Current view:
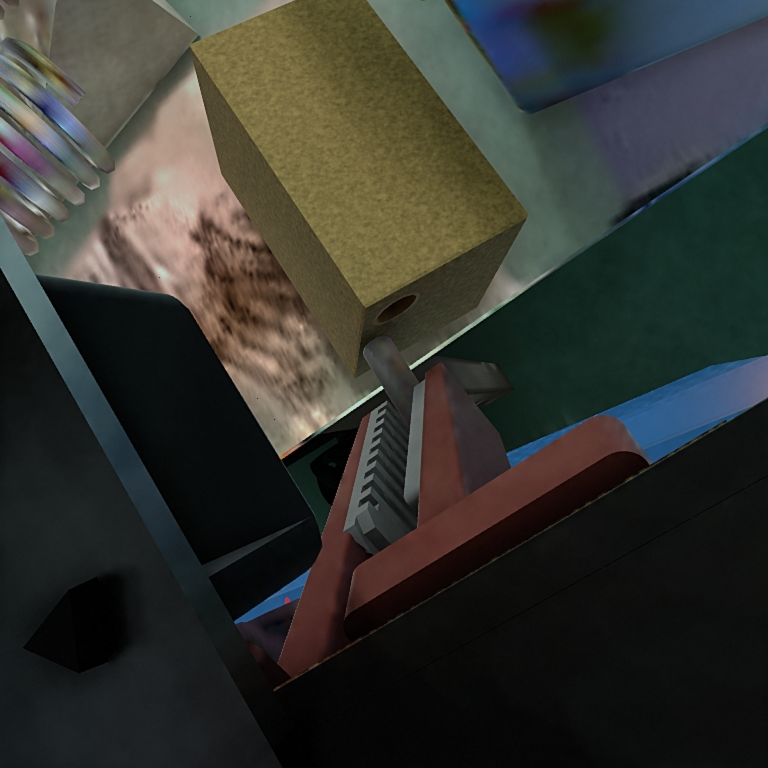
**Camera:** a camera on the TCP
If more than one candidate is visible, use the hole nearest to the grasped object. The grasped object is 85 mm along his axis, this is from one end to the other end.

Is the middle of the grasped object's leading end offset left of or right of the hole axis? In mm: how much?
7 mm left
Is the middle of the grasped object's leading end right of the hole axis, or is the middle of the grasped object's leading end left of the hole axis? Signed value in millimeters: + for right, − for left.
-7
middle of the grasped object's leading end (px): (372,341)
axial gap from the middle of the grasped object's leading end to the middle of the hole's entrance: 1 mm
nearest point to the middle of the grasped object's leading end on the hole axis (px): (398,311)
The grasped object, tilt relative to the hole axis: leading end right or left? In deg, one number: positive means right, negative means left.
-1
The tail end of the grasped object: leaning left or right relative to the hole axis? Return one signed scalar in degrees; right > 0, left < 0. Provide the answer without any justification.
1
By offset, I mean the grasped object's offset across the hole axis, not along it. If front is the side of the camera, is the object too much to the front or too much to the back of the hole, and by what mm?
Too much to the back, 7 mm.
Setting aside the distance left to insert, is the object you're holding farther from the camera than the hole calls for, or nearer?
Farther
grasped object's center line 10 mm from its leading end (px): (400,381)
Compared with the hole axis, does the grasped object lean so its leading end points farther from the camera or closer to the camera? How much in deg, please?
0 degrees
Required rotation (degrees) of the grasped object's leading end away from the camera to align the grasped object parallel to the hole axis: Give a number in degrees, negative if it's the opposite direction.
0
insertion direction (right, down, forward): [-0.54, -0.82, 0.19]
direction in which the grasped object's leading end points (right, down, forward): [-0.55, -0.81, 0.19]
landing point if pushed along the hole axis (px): (370,338)
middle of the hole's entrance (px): (396,308)
